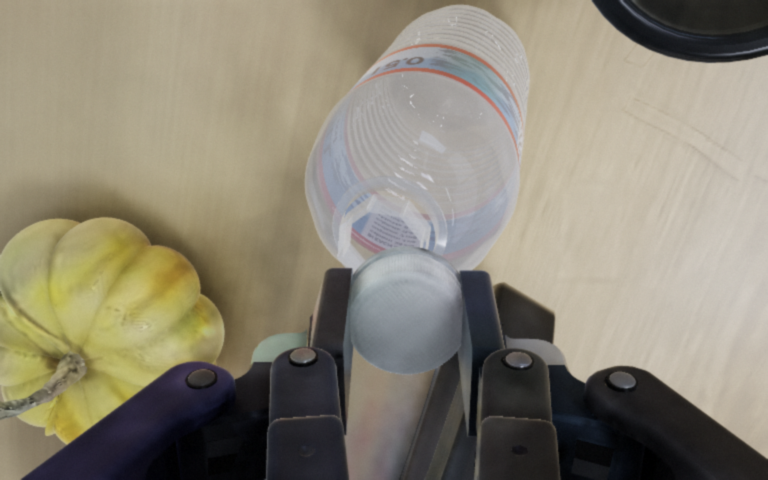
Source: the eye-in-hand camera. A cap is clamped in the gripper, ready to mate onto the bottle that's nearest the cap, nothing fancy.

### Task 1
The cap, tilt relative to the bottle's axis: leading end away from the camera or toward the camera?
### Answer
away
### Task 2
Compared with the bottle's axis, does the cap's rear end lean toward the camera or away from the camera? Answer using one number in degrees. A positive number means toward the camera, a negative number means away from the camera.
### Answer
4
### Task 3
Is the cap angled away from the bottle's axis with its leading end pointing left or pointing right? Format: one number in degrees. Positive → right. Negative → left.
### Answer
-10
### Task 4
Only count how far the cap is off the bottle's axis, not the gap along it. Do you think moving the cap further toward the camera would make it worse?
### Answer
No
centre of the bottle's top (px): (381, 249)
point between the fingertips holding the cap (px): (406, 305)
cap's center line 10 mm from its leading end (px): (407, 321)
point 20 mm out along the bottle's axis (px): (364, 287)
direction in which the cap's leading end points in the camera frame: [0.01, -0.42, 0.91]
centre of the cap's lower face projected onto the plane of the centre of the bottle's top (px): (412, 280)
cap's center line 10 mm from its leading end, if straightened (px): (399, 320)
